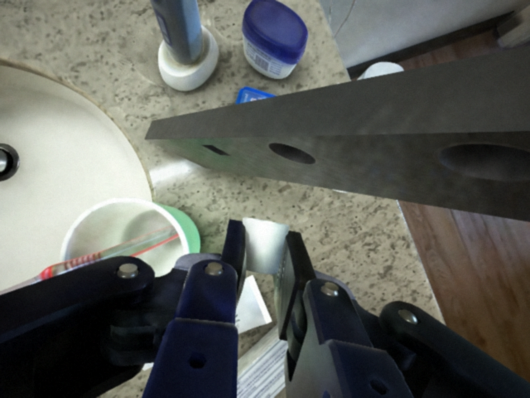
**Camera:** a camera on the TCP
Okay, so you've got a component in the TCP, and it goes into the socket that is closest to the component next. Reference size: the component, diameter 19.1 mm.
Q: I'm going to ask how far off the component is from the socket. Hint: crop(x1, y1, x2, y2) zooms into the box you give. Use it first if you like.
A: crop(170, 100, 360, 290)
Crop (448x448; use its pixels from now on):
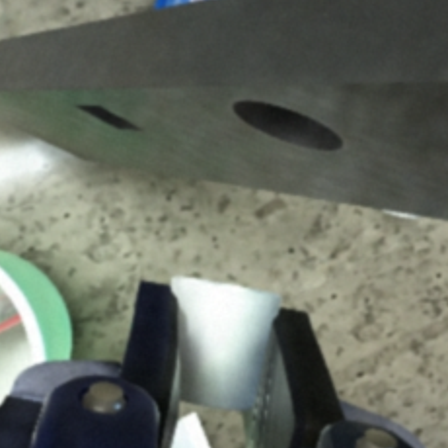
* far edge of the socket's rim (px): (282, 140)
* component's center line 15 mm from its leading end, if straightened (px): (195, 370)
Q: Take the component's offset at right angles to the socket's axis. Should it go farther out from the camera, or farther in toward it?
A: Farther in toward the camera, 3 mm.
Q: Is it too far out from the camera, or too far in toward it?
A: Too far out from the camera, 3 mm.
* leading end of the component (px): (227, 285)
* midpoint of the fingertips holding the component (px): (211, 348)
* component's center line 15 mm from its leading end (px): (211, 374)
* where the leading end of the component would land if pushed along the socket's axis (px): (285, 130)
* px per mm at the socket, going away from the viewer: 1.6
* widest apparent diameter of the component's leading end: 112 px
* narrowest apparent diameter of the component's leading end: 4 px
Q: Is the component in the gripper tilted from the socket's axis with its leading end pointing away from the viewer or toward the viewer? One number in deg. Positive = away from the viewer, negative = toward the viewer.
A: 1
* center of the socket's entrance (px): (287, 126)
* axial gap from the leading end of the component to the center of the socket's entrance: 28 mm
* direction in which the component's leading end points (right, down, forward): [0.18, -0.98, 0.11]
